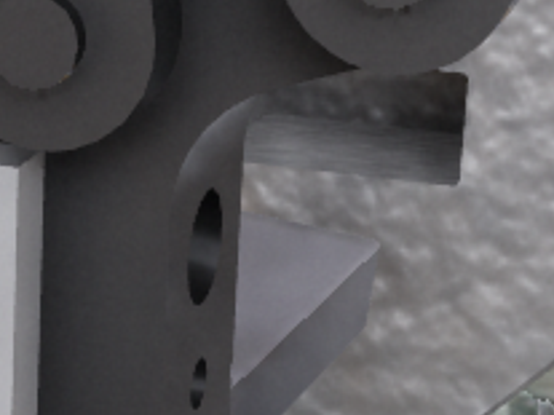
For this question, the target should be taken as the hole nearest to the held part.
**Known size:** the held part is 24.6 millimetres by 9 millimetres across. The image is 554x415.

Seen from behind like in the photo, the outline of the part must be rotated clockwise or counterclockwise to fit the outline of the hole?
counterclockwise
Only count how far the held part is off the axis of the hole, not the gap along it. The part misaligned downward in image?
Yes
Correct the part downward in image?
No
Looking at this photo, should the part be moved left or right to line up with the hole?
It should be moved right.
